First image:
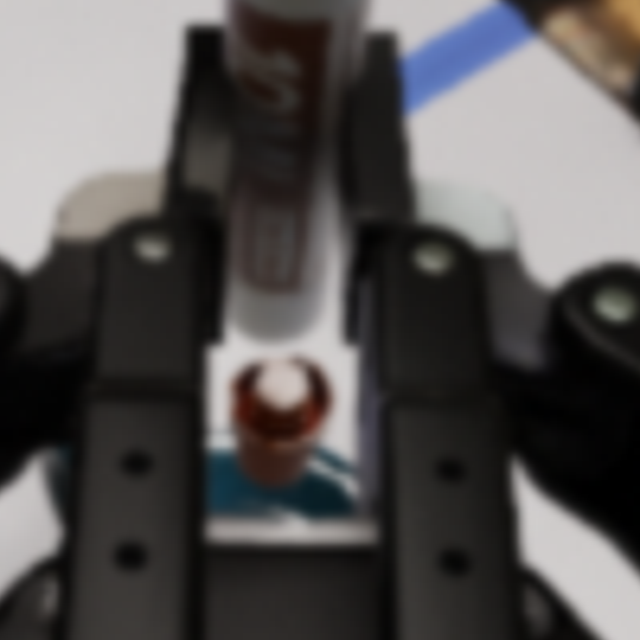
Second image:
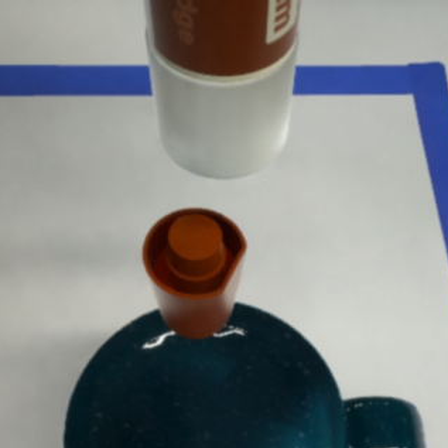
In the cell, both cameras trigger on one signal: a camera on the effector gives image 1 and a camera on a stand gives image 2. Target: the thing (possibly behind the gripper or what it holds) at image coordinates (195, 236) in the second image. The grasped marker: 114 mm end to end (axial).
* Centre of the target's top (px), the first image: (283, 384)
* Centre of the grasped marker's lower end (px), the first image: (273, 295)
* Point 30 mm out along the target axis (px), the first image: (295, 295)
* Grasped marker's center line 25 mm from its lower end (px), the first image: (280, 215)
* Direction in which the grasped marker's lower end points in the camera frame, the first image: [-0.08, 0.57, 0.82]
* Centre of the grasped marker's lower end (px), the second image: (222, 129)
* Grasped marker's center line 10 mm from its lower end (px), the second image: (222, 72)
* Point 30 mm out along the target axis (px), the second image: (194, 116)
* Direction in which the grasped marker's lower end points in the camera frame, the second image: [-0.05, 0.48, 0.88]
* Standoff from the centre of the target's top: 26.1 mm
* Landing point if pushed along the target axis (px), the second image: (217, 230)
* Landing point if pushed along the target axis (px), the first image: (264, 371)
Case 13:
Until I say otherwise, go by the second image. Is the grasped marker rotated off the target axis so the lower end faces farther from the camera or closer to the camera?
Closer
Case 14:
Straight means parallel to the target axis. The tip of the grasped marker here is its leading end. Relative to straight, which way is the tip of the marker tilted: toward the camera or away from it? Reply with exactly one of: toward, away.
toward
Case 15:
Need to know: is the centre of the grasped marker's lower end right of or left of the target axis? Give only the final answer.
Right
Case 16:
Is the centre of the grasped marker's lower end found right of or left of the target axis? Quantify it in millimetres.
3.8 mm right
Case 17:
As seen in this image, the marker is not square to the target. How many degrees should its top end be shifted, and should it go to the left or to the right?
2 degrees, to the right
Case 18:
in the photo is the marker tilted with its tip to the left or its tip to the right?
right
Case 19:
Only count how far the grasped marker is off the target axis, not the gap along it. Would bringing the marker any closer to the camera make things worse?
No
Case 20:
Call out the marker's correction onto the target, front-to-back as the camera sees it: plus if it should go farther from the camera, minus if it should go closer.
-1.4 mm
